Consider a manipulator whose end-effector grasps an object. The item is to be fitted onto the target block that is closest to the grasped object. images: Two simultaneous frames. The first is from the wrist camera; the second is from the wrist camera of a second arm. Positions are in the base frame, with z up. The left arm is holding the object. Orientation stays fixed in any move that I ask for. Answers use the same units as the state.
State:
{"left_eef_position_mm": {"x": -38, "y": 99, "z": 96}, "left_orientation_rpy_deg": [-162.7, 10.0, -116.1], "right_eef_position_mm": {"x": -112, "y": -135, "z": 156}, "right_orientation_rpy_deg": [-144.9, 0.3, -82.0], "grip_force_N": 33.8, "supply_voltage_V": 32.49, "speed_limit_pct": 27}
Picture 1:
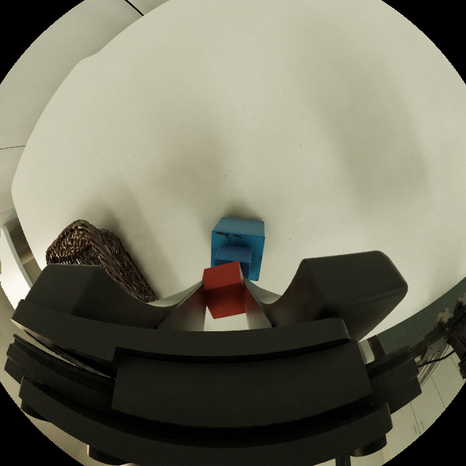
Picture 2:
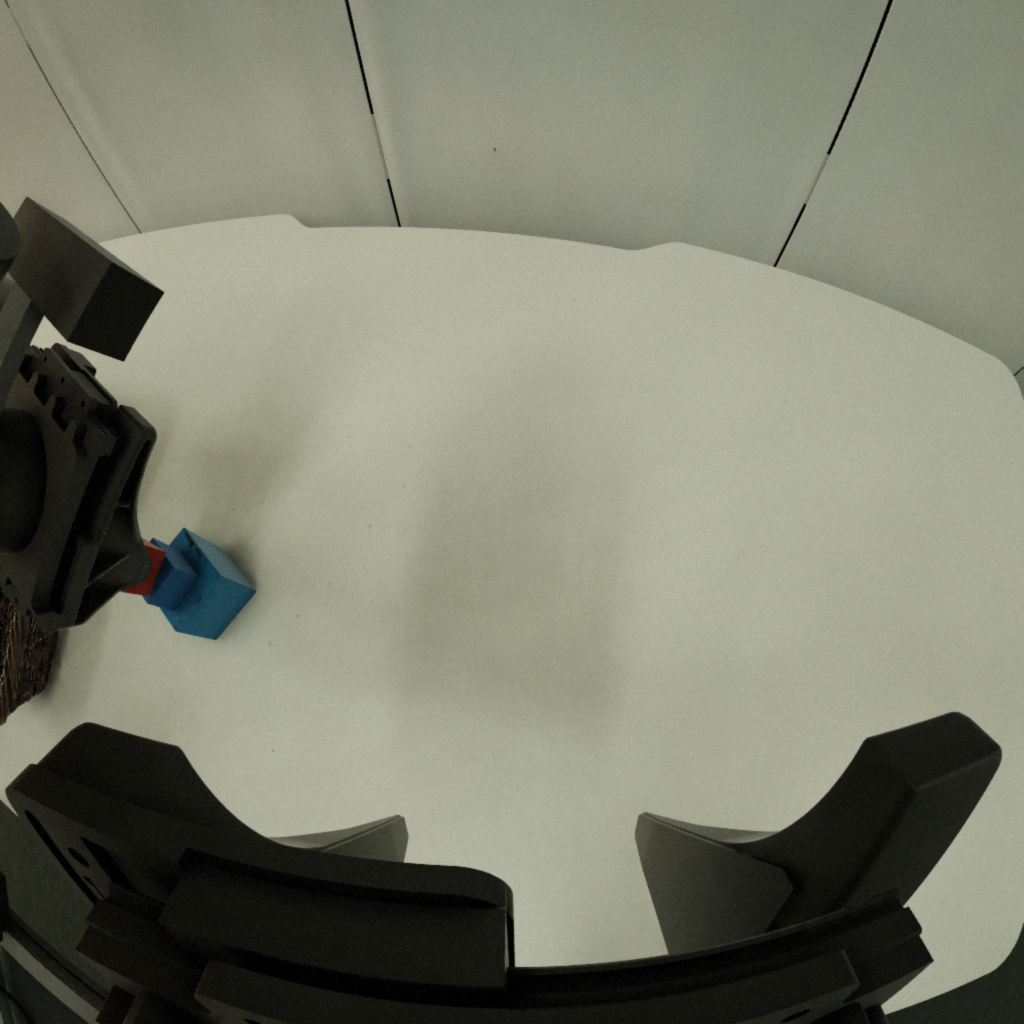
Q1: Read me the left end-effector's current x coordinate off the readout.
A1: -38 mm

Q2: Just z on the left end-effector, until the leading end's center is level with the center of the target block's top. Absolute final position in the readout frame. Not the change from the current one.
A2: {"x": -38, "y": 99, "z": 91}
